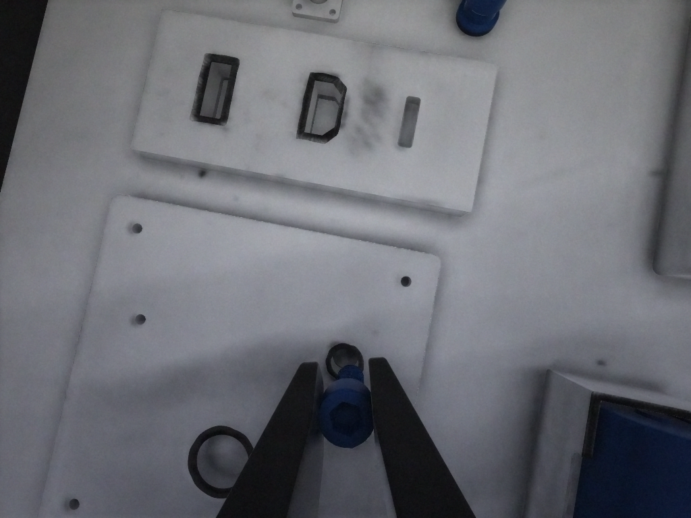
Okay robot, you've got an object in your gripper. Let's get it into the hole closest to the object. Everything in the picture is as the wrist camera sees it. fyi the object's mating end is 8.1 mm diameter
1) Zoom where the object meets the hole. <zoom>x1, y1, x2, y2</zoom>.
<zoom>300, 340, 400, 440</zoom>
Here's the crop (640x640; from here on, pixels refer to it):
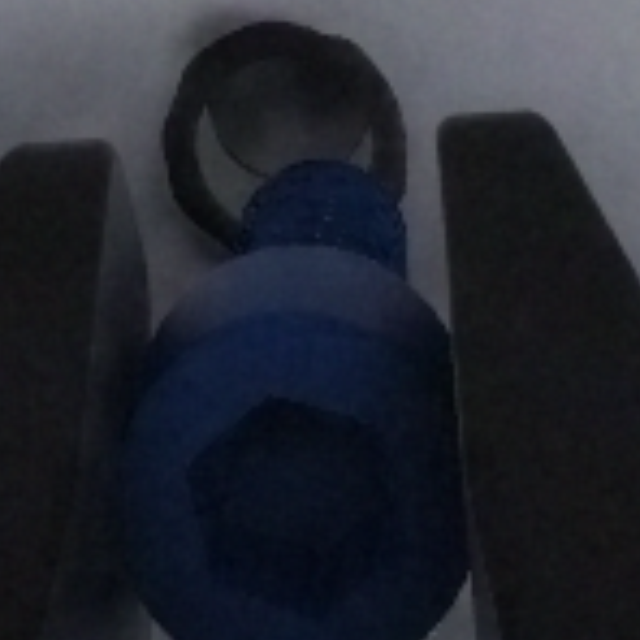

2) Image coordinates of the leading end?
[322, 242]

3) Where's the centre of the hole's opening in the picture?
[283, 147]

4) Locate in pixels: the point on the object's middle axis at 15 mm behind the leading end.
[309, 360]

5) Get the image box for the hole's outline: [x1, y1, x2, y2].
[196, 58, 371, 236]

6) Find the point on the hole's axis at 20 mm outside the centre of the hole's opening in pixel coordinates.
[265, 291]

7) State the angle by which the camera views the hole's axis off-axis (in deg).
16

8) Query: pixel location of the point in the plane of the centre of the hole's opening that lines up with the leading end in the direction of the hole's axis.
[323, 225]

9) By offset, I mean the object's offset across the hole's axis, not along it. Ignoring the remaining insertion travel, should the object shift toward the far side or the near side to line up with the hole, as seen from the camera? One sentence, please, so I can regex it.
It should shift toward the near side.

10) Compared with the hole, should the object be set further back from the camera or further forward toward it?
Further forward

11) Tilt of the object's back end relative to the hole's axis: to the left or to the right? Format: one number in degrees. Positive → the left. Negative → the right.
+1

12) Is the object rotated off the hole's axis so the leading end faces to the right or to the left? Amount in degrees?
1° right
